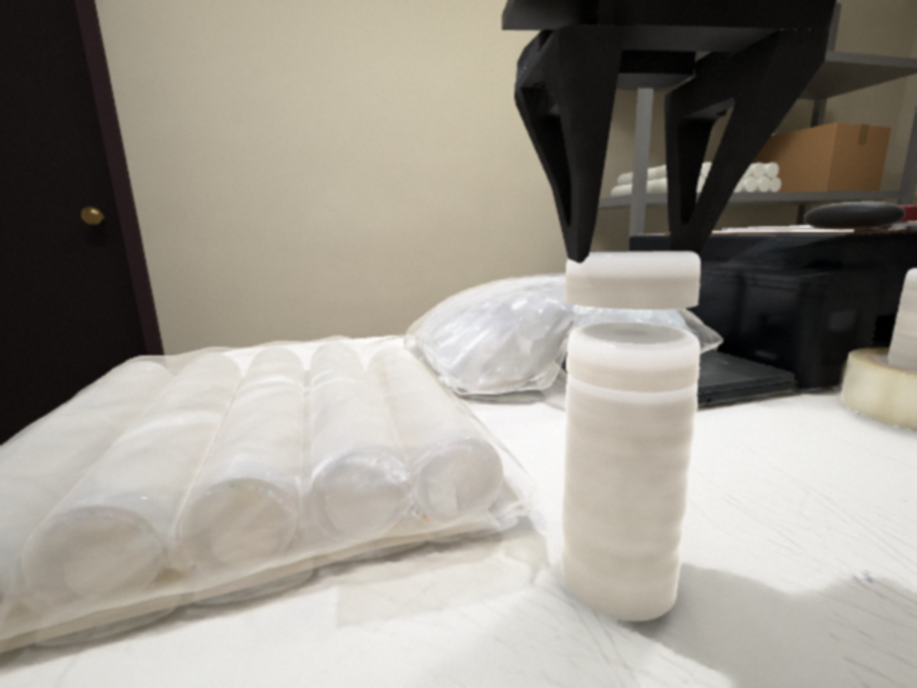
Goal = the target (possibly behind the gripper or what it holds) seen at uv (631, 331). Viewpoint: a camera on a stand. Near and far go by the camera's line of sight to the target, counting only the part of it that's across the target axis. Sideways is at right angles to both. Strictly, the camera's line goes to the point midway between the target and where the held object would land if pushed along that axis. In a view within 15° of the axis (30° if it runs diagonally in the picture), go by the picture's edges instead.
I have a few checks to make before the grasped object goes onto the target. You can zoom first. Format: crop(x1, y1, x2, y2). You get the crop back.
crop(510, 190, 780, 460)
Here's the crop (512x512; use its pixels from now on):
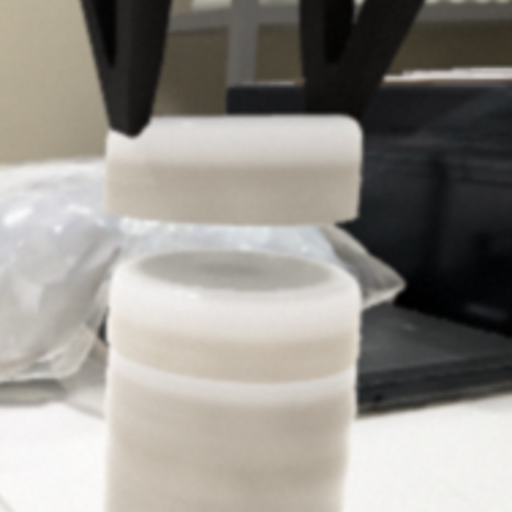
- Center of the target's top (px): (231, 268)
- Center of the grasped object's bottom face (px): (223, 210)
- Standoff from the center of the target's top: 12.3 mm
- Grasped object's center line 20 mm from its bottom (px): (229, 120)
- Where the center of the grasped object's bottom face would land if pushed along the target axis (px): (220, 264)
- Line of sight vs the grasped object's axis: 84°
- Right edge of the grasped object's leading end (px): (356, 214)
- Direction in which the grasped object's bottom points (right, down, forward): [0.01, 0.98, 0.20]
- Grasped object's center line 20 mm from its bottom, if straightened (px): (229, 121)
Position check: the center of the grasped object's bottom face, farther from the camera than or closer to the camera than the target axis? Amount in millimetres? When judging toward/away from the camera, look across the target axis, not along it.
Hard to tell from this view: somewhere between 2.0 mm closer and 11.0 mm farther. I'd look again from closer, or from another side.
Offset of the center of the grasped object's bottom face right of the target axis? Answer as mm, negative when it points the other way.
-2.3
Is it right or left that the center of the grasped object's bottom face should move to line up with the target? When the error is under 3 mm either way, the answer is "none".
none
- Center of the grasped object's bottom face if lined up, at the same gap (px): (234, 213)
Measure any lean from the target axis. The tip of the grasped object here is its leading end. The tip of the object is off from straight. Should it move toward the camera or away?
away
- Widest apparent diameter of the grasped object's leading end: 253 px
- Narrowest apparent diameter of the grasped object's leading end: 26 px
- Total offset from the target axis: 4.7 mm
